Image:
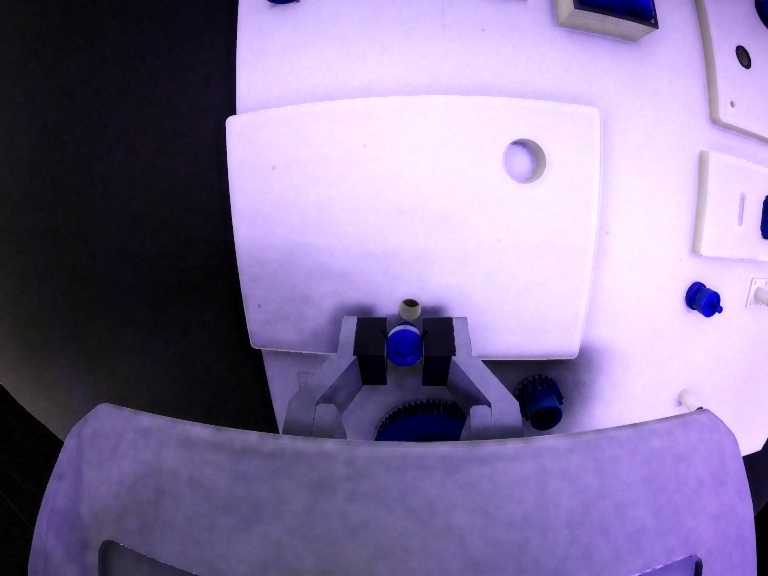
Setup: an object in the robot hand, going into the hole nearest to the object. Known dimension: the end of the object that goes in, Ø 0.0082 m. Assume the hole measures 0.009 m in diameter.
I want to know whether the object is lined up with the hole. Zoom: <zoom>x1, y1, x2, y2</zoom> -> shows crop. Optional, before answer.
<zoom>340, 270, 480, 410</zoom>
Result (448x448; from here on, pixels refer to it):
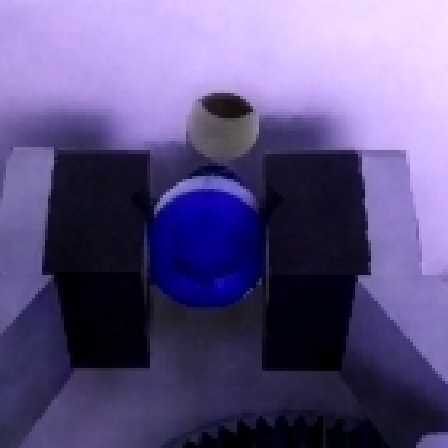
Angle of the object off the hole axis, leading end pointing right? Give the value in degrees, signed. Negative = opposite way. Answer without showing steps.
-1
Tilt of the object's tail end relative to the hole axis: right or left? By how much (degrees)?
right, 1 deg
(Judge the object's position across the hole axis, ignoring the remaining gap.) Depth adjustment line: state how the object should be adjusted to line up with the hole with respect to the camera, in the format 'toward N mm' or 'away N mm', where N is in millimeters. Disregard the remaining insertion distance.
toward 8.8 mm
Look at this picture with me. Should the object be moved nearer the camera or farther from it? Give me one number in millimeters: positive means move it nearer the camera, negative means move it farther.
+8.8 mm
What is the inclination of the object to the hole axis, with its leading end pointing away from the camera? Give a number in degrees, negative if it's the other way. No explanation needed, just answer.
15
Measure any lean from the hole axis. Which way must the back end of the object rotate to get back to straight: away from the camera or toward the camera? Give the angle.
Away from the camera, 15°
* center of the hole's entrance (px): (222,126)
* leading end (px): (213,196)
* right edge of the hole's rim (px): (257,133)
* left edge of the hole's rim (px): (186,120)
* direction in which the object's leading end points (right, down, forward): [0.08, -0.07, 0.99]
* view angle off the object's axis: 11 deg
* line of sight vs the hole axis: 22 deg
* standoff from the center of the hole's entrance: 2.1 mm
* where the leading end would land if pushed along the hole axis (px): (215,189)
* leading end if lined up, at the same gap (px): (221,133)
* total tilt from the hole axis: 15 deg
